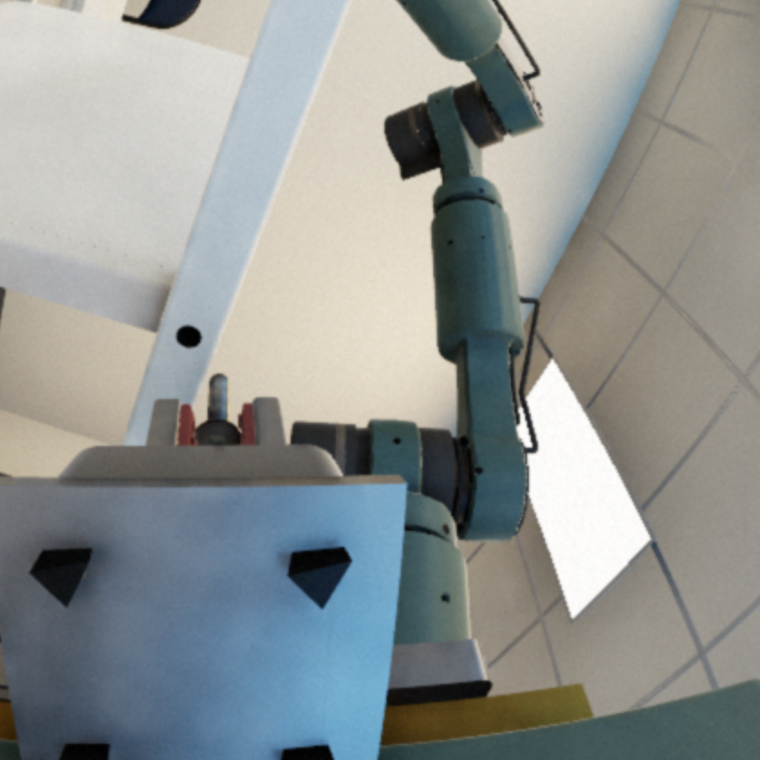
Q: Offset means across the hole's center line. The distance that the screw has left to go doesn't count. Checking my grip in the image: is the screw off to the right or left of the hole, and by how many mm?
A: Right, 9 mm
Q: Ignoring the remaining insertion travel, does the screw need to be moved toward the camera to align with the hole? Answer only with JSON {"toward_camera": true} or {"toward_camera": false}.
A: {"toward_camera": true}
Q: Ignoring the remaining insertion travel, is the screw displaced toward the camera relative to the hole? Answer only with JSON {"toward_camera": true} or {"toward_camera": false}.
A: {"toward_camera": false}
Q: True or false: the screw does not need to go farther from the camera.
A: True
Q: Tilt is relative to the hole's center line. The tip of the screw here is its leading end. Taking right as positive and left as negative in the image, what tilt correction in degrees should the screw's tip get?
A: 3°
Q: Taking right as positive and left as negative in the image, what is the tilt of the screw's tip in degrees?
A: -3°
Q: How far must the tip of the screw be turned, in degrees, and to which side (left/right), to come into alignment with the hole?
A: 3 degrees, right
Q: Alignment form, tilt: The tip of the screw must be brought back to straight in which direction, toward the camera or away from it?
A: The tip must be brought back 5° toward the camera.
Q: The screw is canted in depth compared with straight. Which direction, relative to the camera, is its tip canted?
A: Away from the camera
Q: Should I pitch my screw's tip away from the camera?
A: No.
